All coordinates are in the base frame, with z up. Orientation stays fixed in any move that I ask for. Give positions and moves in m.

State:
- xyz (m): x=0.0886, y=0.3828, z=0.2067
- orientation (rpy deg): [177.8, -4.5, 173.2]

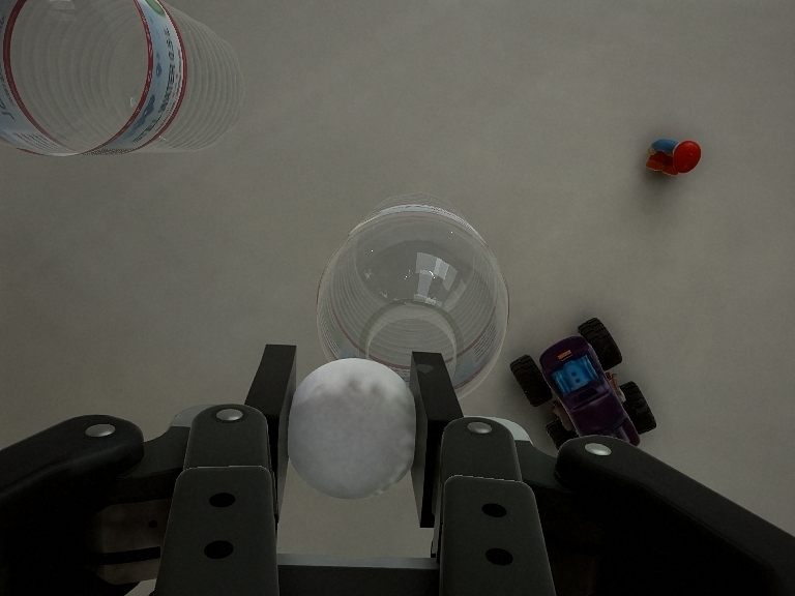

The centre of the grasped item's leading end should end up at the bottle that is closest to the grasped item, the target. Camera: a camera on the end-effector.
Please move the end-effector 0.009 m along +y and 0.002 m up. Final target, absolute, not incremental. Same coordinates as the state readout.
x=0.0886, y=0.3918, z=0.2087
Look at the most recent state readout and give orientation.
[177.8, -4.5, 173.2]
